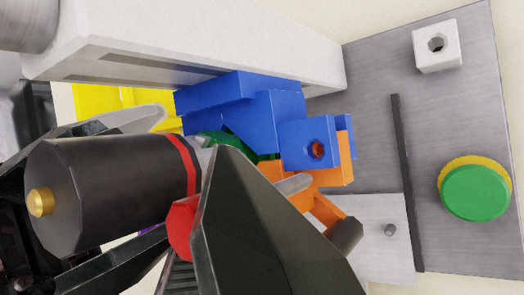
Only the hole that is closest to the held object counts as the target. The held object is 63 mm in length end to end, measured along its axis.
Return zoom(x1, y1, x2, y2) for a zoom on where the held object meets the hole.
zoom(260, 130, 380, 250)
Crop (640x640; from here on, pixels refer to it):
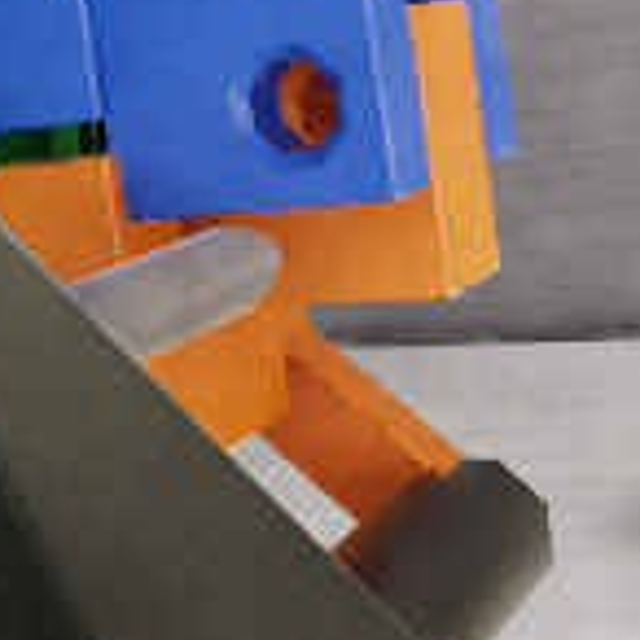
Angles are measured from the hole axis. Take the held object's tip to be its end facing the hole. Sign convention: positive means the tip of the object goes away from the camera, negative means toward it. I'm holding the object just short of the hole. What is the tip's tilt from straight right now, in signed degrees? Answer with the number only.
-4
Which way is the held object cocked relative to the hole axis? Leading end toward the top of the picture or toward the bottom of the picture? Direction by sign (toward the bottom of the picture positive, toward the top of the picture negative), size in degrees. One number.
-1
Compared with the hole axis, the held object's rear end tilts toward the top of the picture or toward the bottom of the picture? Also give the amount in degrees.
1° down
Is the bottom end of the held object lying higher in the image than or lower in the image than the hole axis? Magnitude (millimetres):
10 mm lower
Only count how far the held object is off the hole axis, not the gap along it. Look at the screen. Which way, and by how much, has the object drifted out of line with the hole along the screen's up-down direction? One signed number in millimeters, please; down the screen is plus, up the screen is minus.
+10 mm
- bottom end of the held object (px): (265, 253)
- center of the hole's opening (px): (287, 107)
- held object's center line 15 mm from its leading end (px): (158, 300)
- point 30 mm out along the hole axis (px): (91, 158)
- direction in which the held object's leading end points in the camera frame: [0.61, -0.14, 0.78]
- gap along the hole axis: 8 mm
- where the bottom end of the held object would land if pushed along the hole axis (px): (306, 235)
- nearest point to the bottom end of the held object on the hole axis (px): (245, 118)
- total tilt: 5°
